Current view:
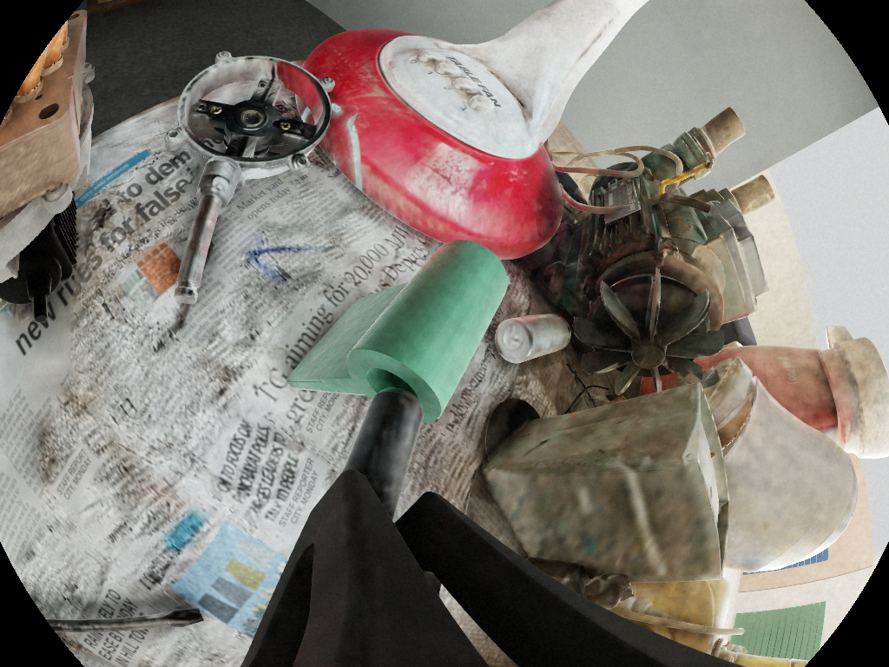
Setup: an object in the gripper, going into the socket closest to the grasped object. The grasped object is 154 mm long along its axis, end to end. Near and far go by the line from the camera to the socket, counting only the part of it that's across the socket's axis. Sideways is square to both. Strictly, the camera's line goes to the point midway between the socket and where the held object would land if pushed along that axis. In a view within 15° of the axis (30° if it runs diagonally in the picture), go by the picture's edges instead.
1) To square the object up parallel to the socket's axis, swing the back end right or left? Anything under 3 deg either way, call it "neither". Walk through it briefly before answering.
Leading end at (400, 400)
10 mm back along its center line: (387, 435)
If it were straight, that would be at (379, 433)
The difference has a component of 8.4 px right
At about 4.48 px/mm, that's 8.4 / 4.48 = 1.9 mm
Its back end leans asin(1.9 / 10) = 11° that way, so its leading end points left
Final answer: left
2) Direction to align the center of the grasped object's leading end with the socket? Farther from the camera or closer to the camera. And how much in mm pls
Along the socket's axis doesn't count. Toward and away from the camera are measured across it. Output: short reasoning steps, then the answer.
Leading end at (400, 400), socket at (391, 389)
Gap along the axis ≈ 3.5 mm
Pushed straight in, it lands at (407, 389)
Its miss has a component of 8.7 px closer to the camera
Scale that way ≈ 1.78 px/mm
Offset = 8.7 / 1.78 = 4.9 mm
Final answer: farther, 4.9 mm
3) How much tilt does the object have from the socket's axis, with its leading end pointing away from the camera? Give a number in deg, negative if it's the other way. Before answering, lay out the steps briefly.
If it were straight, the object would be seen about 65° from end-on
It's seen about 58° from end-on
Its back end leans 65 - 58 = 7° closer to the camera, so its leading end points farther from the camera
Final answer: +7
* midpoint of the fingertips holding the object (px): (375, 504)
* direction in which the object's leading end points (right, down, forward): [0.21, -0.68, 0.71]
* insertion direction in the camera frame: [0.42, -0.66, 0.62]
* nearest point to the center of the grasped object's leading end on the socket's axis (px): (384, 399)
